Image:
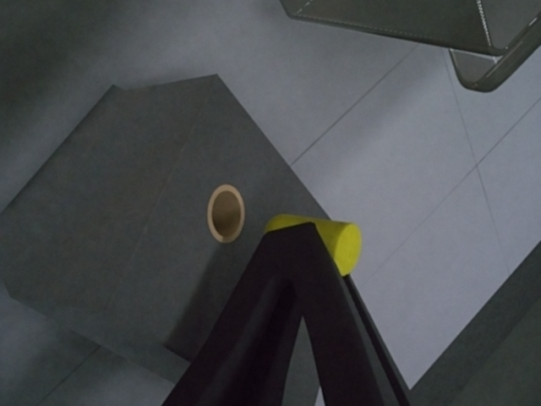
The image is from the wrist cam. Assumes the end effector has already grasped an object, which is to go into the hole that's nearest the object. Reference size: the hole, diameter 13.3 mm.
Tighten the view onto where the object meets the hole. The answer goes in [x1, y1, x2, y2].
[190, 130, 400, 340]
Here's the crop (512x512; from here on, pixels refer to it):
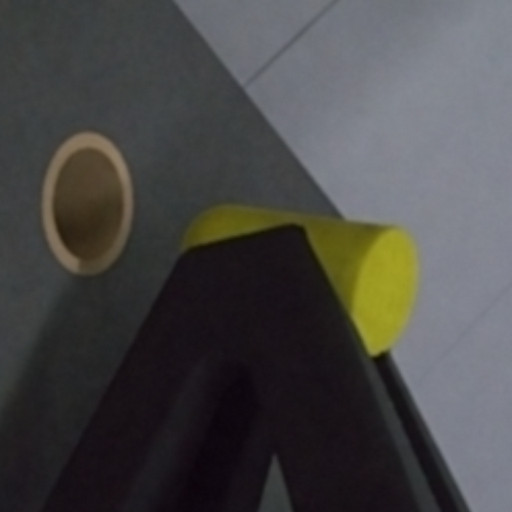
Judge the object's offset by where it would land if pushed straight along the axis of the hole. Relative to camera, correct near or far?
Far
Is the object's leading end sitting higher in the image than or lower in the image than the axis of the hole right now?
Lower
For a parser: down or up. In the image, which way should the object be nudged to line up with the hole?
up
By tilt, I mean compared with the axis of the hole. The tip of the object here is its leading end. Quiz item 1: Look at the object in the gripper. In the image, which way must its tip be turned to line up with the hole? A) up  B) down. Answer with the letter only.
B
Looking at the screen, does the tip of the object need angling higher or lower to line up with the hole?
Lower
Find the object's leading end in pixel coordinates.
(191, 244)
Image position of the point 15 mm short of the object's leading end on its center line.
(306, 272)
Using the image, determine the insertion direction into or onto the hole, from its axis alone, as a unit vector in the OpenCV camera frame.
[-0.82, 0.01, 0.57]
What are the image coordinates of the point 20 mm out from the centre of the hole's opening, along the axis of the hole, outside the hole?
(233, 204)
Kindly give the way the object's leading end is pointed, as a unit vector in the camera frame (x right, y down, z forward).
[-0.79, -0.16, 0.58]
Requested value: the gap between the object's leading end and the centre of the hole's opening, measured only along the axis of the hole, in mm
15
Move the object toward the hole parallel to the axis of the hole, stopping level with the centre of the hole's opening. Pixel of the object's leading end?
(84, 242)
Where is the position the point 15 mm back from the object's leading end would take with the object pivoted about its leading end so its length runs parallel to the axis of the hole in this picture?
(310, 247)
